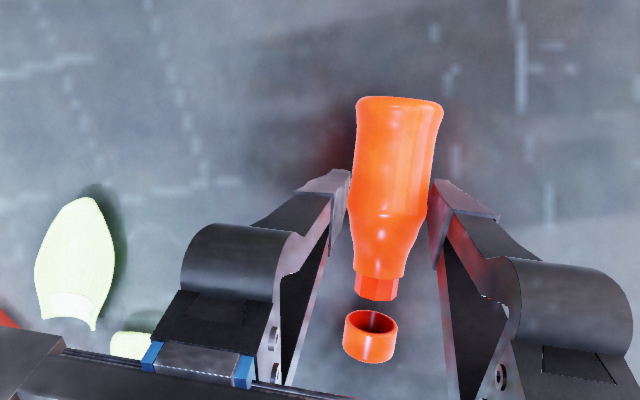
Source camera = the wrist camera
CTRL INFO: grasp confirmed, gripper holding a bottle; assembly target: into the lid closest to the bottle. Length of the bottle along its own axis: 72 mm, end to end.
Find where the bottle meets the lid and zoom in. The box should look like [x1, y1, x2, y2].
[250, 170, 470, 390]
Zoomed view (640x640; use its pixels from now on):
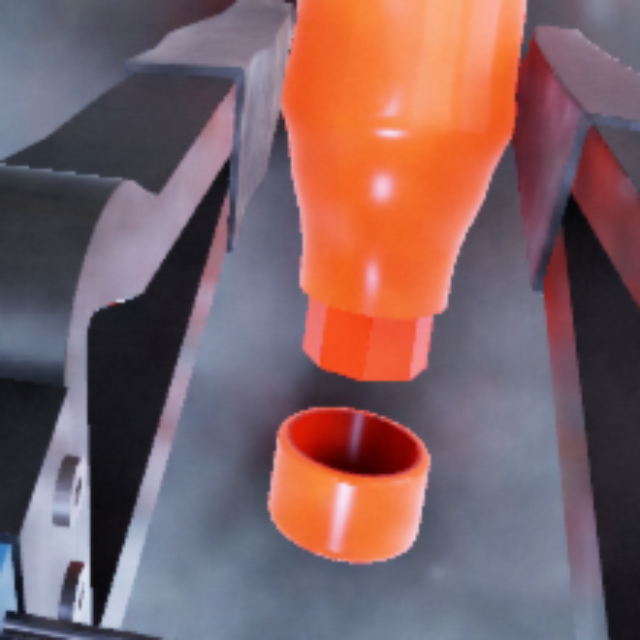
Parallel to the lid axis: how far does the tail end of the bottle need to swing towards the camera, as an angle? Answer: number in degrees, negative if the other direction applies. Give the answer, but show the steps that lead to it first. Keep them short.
If it were straight, the bottle would be seen about 67° from end-on
It's seen about 69° from end-on
Its tail end leans 69 - 67 = 2° farther from the camera, so its leading end points closer to the camera
Answer: +2
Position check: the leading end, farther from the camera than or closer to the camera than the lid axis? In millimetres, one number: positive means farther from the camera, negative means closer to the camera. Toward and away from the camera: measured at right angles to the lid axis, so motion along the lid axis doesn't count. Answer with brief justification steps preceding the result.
Leading end at x=364, y=358, lid at x=354, y=441
Gap along the axis ≈ 12.9 mm
Pushed straight in, it lands at x=350, y=448
Its miss has a component of 7.5 px closer to the camera
Scale that way ≈ 3.52 px/mm
Offset = 7.5 / 3.52 = 2.1 mm
Answer: -2.1
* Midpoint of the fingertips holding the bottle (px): x=400, y=54
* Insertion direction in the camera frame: [-0.12, 0.97, 0.20]
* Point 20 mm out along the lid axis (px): x=375, y=302
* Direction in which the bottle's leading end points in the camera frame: [-0.10, 0.98, 0.17]
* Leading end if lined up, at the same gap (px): x=367, y=352
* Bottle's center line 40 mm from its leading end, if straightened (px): x=410, y=58
